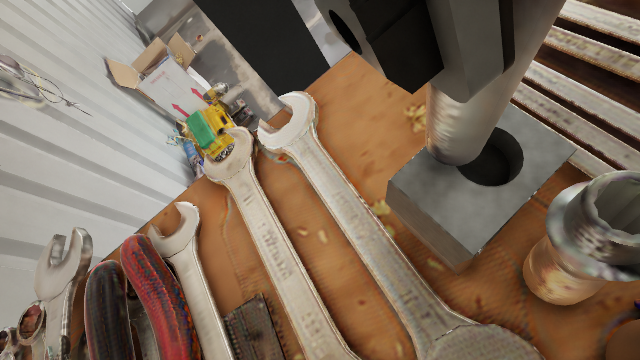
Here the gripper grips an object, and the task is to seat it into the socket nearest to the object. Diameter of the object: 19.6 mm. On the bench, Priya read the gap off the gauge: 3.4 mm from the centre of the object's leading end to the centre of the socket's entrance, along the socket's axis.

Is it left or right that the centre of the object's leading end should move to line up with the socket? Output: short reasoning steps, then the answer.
Leading end at [454, 139], socket at [487, 154]
Gap along the axis ≈ 3.4 mm
Pushed straight in, it lands at [452, 143]
Its miss has a component of 33.2 px left
Scale that way ≈ 2.92 px/mm
Offset = 33.2 / 2.92 = 11.4 mm
Final answer: right
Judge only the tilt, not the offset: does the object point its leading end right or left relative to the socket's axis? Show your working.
Leading end at [454, 139]
20 mm back along its center line: [459, 119]
If it were straight, that would be at [470, 109]
The difference has a component of 11.4 px left
At about 3.5 px/mm, that's 11.4 / 3.5 = 3.3 mm
Its tail end leans asin(3.3 / 20) = 9° that way, so its leading end points right
Final answer: right
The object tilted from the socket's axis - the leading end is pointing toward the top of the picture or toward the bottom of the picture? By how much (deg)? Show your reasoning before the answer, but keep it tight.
Leading end at [454, 139]
20 mm back along its center line: [459, 119]
If it were straight, that would be at [470, 109]
The difference has a component of 9.0 px toward the bottom of the picture
At about 2.96 px/mm, that's 9.0 / 2.96 = 3.0 mm
Its tail end leans asin(3.0 / 20) = 9° that way, so its leading end points toward the top of the picture
Final answer: 9° up
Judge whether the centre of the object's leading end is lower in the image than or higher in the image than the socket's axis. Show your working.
Leading end at [454, 139], socket at [487, 154]
Gap along the axis ≈ 3.4 mm
Pushed straight in, it lands at [452, 143]
Its miss has a component of 13.7 px toward the top of the picture
Scale that way ≈ 2.56 px/mm
Offset = 13.7 / 2.56 = 5.4 mm
Final answer: higher
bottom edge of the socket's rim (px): [493, 186]
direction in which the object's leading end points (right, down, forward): [0.30, 0.17, 0.94]
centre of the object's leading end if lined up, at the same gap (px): [490, 150]
